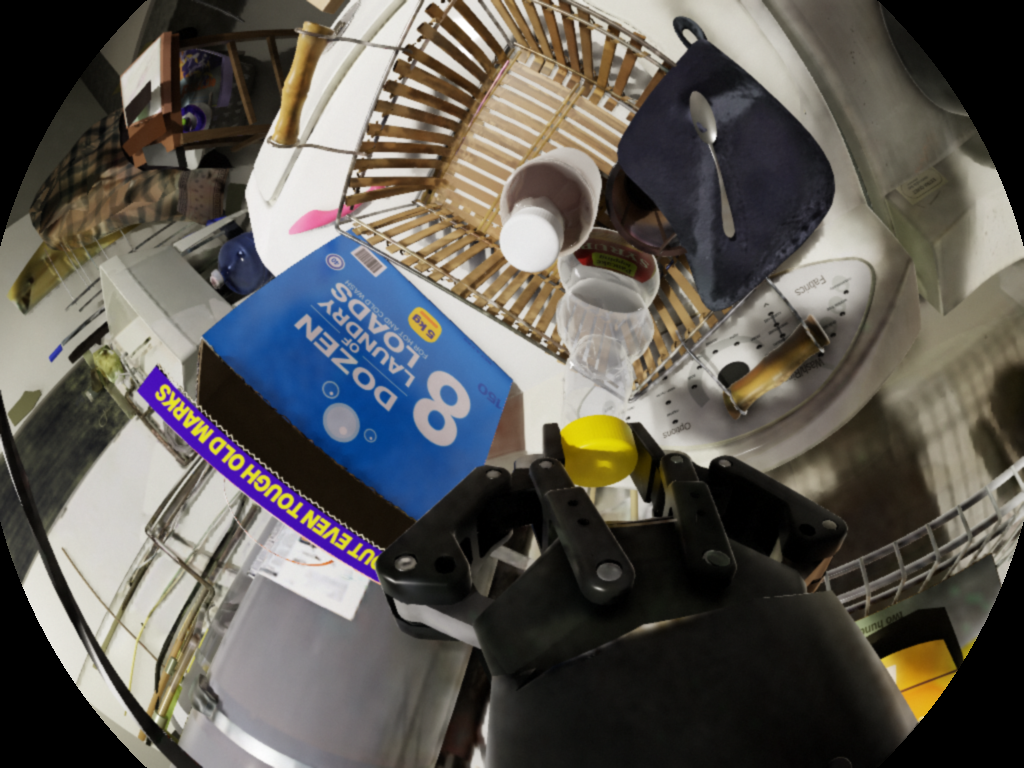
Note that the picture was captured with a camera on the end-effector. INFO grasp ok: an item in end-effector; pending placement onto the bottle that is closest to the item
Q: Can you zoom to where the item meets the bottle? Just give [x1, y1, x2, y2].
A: [530, 400, 660, 530]
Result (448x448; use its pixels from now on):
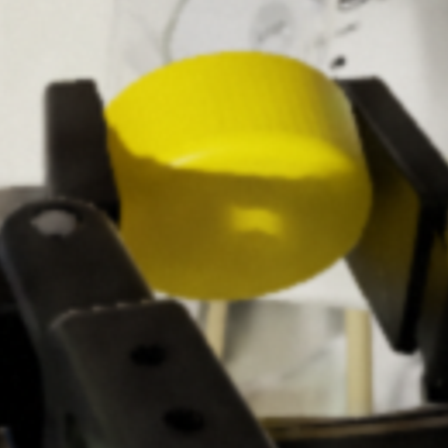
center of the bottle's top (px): (205, 91)
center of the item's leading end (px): (222, 139)
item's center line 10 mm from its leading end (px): (232, 199)
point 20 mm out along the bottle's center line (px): (191, 204)
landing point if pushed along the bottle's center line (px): (227, 89)
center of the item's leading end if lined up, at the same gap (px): (199, 140)
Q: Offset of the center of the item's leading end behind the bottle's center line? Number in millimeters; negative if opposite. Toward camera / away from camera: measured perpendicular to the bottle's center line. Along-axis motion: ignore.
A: -0.6
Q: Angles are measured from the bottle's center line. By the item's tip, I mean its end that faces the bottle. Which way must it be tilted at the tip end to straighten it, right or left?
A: right
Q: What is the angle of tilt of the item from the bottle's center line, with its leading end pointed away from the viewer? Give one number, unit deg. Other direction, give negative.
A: -2
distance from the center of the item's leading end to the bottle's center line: 3.0 mm
